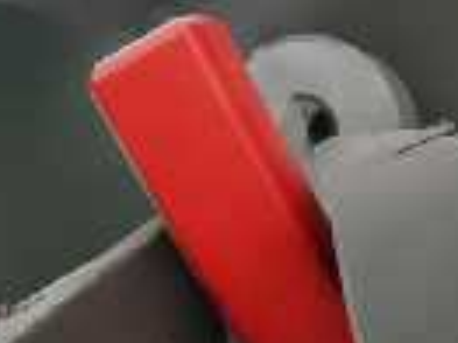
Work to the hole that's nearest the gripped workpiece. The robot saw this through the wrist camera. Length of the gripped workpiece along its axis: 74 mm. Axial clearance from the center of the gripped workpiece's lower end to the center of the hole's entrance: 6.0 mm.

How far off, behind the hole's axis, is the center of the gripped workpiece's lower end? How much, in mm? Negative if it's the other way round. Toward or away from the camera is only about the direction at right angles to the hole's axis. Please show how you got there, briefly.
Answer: Leading end at (283, 118), hole at (300, 132)
Gap along the axis ≈ 6.0 mm
Pushed straight in, it lands at (292, 118)
Its miss has a component of 7.4 px away from the viewer
Scale that way ≈ 4.29 px/mm
Offset = 7.4 / 4.29 = 1.7 mm
=> 1.7
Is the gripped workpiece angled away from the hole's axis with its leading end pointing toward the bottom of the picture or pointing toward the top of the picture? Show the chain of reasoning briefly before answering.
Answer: Leading end at (283, 118)
50 mm back along its center line: (261, 180)
If it were straight, that would be at (164, 115)
The difference has a component of 65.0 px toward the bottom of the picture
At about 7.17 px/mm, that's 65.0 / 7.17 = 9.1 mm
Its tail end leans asin(9.1 / 50) = 10° that way, so its leading end points toward the top of the picture
=> up
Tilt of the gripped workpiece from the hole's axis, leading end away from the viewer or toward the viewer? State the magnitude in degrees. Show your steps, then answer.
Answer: Leading end at (283, 118)
50 mm back along its center line: (261, 180)
If it were straight, that would be at (164, 115)
The difference has a component of 88.2 px toward the viewer
At about 6.43 px/mm, that's 88.2 / 6.43 = 13.7 mm
Its tail end leans asin(13.7 / 50) = 16° that way, so its leading end points away from the viewer
=> away, 16 deg
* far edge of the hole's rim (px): (265, 132)
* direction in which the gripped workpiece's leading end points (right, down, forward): [0.05, -0.20, 0.98]
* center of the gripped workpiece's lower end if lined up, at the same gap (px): (291, 132)
